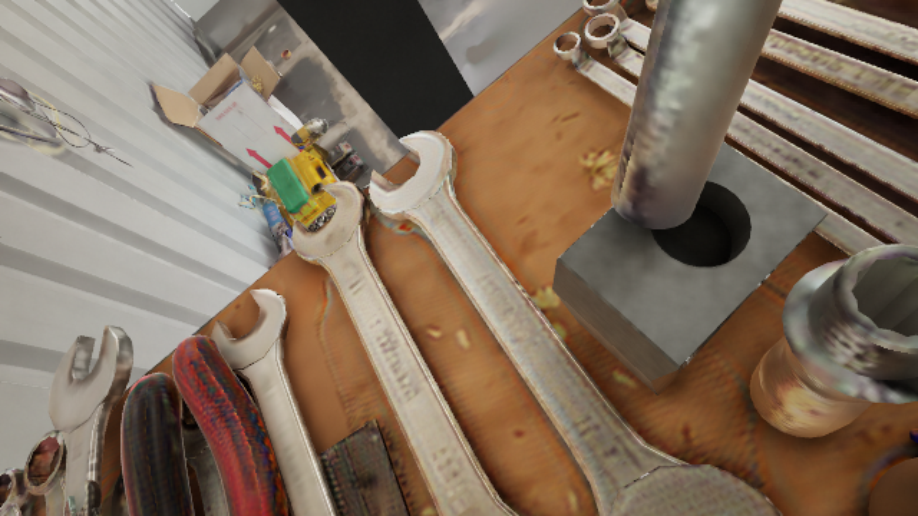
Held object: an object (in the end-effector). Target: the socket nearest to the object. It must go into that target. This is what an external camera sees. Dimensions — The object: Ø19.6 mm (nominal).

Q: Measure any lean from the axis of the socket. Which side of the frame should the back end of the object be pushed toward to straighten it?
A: Left
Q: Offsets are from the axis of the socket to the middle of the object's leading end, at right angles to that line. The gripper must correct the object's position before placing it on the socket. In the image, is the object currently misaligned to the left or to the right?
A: To the left
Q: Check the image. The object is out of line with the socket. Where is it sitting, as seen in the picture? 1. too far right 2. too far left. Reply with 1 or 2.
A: 2
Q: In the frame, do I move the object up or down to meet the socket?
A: down
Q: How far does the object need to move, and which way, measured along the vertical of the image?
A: 5.3 mm toward the bottom
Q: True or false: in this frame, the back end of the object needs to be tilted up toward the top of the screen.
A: False
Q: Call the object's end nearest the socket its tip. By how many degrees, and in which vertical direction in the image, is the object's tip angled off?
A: 18° down
